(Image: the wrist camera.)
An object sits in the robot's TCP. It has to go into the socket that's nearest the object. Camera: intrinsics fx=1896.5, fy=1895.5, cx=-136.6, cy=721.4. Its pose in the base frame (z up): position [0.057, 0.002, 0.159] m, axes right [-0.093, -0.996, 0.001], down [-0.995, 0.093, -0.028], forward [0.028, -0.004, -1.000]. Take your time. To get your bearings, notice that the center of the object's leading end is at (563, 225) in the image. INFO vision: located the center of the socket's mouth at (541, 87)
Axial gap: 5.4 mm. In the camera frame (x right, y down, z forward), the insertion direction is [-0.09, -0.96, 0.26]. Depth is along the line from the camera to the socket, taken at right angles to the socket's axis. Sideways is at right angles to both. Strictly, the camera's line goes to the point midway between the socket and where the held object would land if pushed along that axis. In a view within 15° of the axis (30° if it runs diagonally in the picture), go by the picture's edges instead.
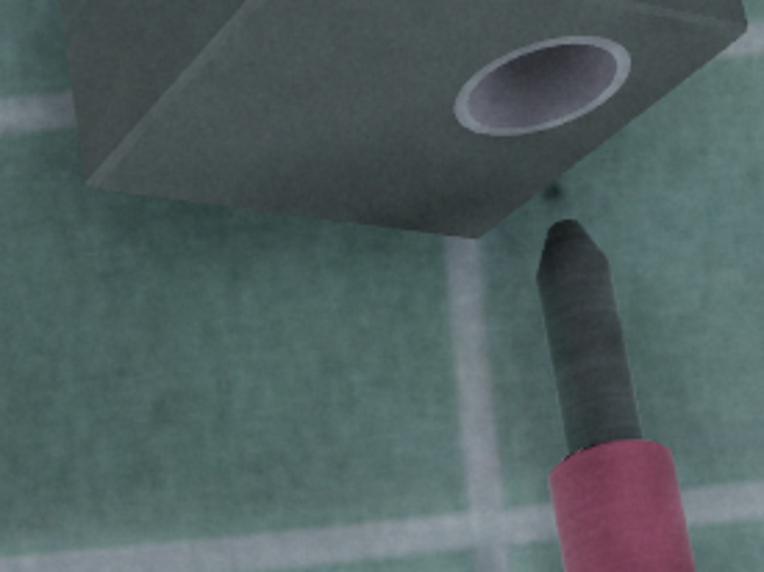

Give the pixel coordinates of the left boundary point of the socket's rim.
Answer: (467, 110)
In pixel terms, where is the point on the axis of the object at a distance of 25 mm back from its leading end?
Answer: (623, 541)
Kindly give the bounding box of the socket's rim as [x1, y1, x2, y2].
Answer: [467, 44, 616, 128]
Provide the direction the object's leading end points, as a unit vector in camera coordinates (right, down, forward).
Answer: [-0.03, -0.94, 0.35]
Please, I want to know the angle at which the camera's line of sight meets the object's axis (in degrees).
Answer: 57.8°
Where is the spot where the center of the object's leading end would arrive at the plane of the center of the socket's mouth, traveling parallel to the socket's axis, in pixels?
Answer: (549, 158)
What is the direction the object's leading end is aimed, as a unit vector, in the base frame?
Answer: [0.94, -0.06, -0.32]
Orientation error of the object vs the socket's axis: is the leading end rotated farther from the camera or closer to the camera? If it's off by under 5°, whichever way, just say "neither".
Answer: farther
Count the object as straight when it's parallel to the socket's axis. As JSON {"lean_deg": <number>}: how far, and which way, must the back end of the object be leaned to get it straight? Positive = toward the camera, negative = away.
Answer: {"lean_deg": -6.4}
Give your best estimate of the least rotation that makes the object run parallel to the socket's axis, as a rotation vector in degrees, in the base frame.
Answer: [1, -6, 3]
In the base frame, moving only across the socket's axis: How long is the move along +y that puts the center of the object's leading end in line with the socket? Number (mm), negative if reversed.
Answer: 3.6
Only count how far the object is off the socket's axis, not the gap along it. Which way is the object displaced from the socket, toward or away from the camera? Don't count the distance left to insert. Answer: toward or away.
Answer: away
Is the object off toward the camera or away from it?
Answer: away
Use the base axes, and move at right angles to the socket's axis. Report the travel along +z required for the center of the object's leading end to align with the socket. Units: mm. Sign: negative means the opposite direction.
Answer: 9.1
